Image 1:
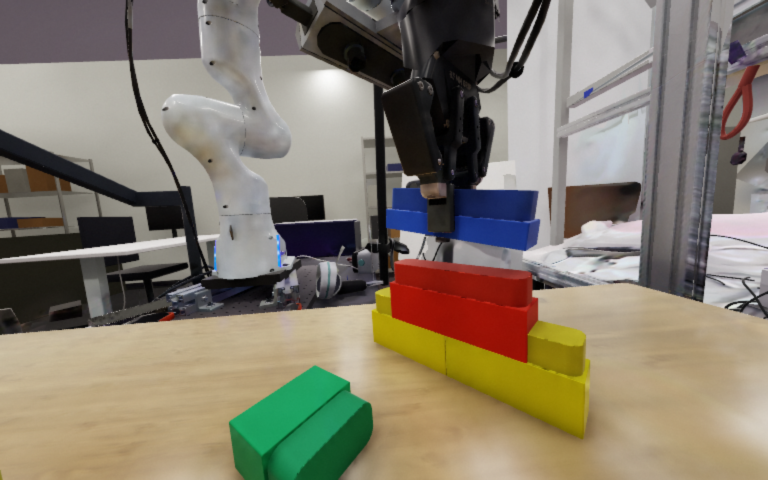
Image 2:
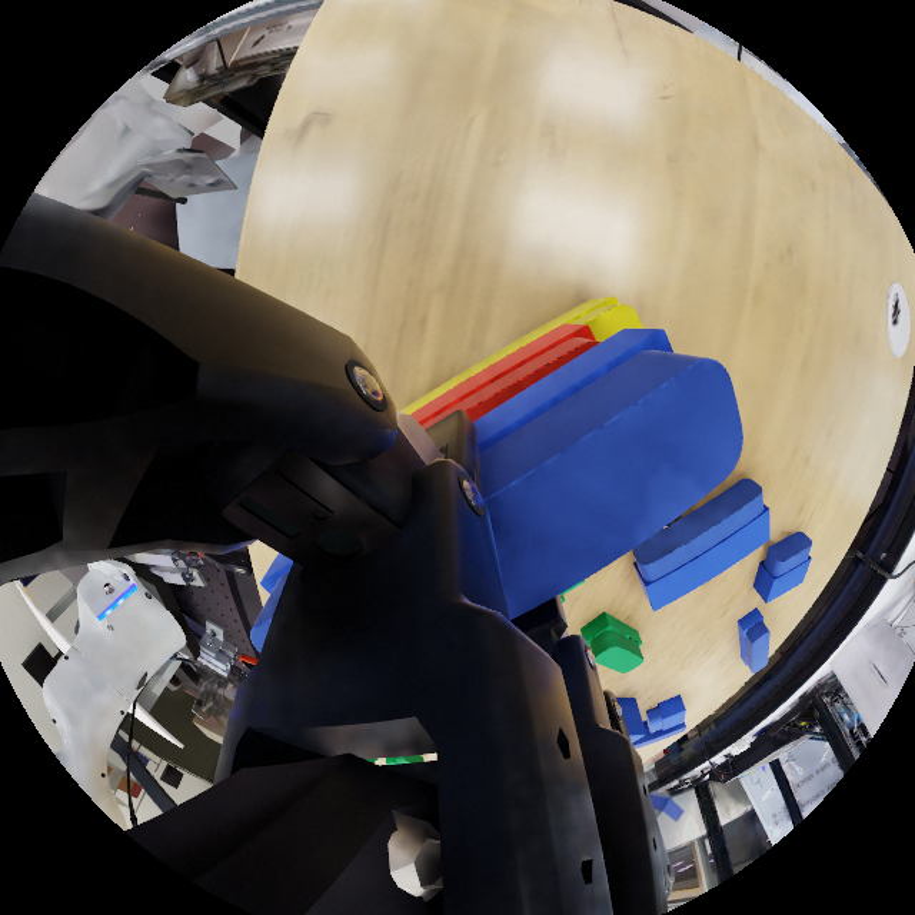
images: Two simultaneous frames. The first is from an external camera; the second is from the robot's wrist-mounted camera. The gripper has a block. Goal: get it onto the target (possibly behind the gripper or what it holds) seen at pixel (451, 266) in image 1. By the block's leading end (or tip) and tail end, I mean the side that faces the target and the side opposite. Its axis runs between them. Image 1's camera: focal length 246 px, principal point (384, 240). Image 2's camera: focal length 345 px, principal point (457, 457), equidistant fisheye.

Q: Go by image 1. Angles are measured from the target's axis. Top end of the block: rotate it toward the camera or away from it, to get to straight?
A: Away

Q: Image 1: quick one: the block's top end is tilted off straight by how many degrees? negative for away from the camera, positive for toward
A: +4°

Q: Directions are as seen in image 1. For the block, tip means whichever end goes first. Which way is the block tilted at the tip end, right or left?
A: Left

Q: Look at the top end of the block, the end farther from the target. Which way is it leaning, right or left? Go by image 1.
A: Right
